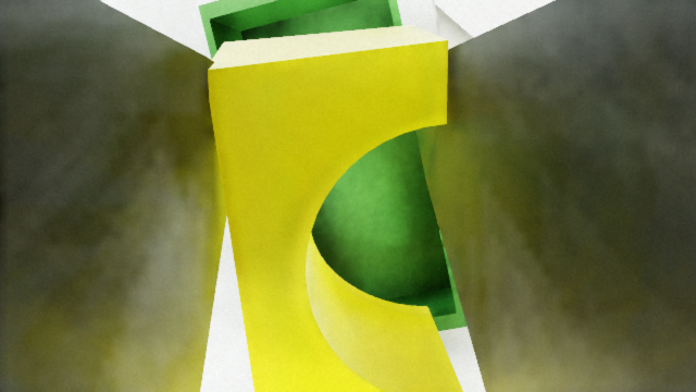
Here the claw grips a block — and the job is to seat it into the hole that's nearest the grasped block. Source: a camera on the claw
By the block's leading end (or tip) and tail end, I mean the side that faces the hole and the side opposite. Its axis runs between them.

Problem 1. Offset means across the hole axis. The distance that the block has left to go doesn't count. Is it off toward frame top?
No

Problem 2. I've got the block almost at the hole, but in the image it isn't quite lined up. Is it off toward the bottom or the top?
bottom

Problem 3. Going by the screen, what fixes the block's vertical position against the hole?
Bring it higher

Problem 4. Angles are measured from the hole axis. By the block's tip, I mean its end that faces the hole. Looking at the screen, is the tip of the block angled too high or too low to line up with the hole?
Too high

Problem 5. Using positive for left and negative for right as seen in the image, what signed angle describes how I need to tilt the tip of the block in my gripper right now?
-12°

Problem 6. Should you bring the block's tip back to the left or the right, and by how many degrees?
The right, 12°

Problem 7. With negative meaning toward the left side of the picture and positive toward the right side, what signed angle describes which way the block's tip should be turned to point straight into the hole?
+12°

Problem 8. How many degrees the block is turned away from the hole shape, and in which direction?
8° clockwise

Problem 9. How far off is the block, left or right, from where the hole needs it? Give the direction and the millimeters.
2 mm right
